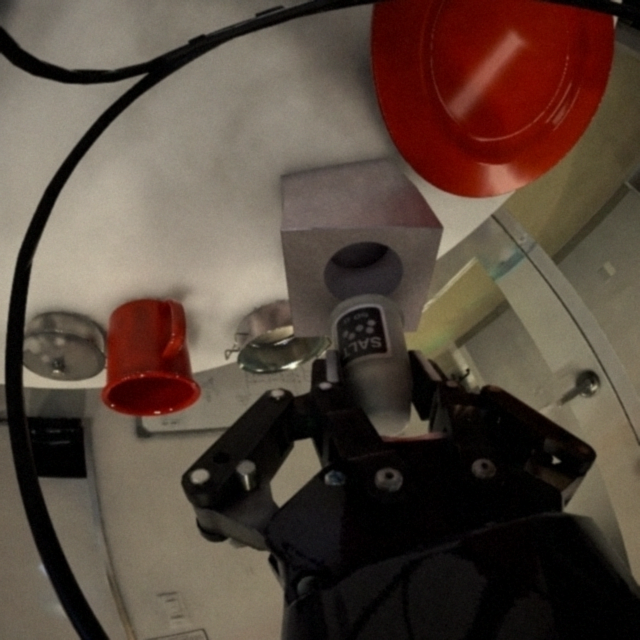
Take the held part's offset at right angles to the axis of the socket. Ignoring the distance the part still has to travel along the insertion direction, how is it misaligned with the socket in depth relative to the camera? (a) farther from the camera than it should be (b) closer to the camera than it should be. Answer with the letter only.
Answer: a
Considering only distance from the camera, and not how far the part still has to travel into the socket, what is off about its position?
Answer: It is too far from the camera
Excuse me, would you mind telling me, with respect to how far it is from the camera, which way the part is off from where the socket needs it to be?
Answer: Too far from the camera
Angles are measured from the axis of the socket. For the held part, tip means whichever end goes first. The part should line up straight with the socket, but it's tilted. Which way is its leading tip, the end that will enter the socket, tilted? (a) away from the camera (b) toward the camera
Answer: a
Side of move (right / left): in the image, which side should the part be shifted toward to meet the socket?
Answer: Right
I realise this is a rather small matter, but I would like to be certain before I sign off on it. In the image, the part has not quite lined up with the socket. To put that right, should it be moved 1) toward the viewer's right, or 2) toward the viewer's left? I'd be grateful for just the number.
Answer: 1
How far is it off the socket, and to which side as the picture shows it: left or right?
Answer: 4.1 mm to the left
